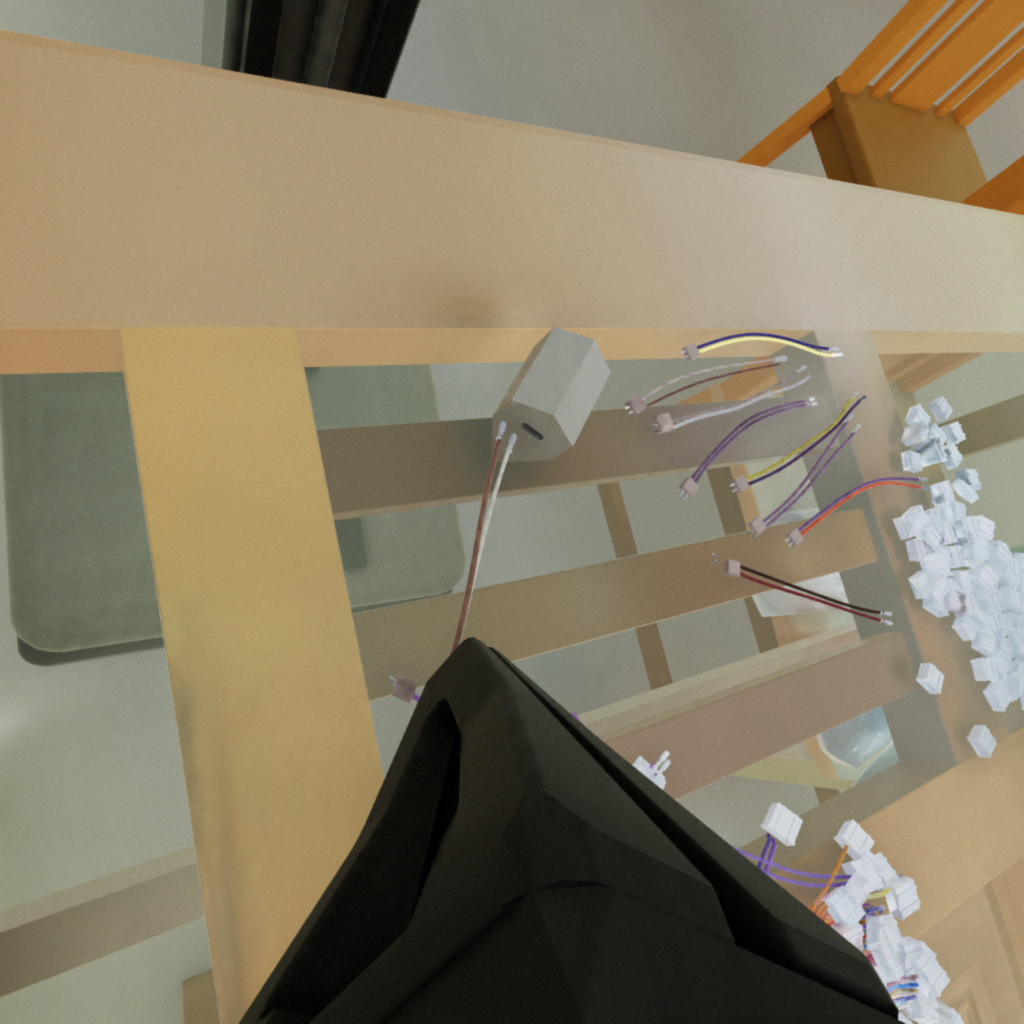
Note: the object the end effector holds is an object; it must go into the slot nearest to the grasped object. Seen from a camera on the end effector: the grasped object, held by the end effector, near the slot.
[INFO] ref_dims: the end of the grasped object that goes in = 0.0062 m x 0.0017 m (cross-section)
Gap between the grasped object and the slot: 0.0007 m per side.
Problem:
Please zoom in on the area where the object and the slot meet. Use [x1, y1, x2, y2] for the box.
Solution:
[430, 370, 570, 510]
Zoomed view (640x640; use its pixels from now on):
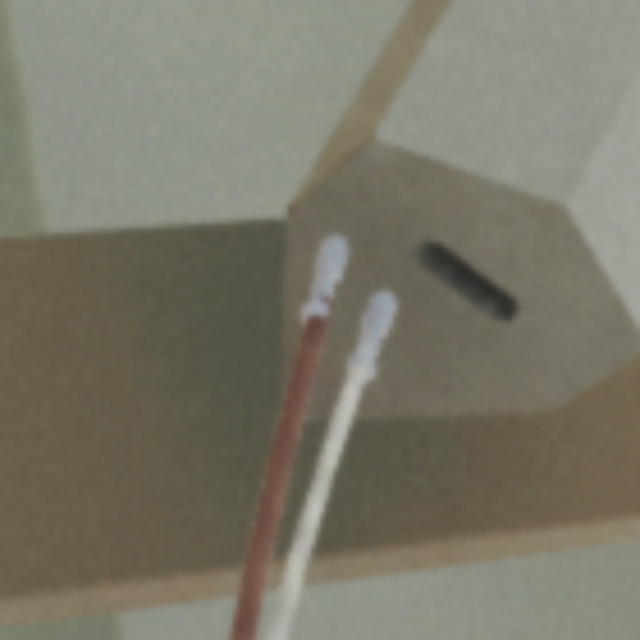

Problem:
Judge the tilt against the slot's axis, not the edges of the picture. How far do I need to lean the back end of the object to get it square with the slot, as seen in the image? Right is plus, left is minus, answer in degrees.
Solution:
-10.2°

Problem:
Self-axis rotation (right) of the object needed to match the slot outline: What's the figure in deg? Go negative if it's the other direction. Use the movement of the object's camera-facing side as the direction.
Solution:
-17.5

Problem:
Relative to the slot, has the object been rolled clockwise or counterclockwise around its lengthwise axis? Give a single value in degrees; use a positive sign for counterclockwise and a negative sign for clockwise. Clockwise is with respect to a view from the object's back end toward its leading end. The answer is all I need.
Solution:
-17.5

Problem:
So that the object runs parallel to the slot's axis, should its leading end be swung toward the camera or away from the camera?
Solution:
toward
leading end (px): (361, 267)
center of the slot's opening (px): (466, 281)
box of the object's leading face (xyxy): [323, 232, 398, 302]
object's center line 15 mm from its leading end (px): (315, 438)
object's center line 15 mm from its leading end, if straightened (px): (252, 458)
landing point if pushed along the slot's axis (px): (387, 222)
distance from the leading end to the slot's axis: 6.1 mm
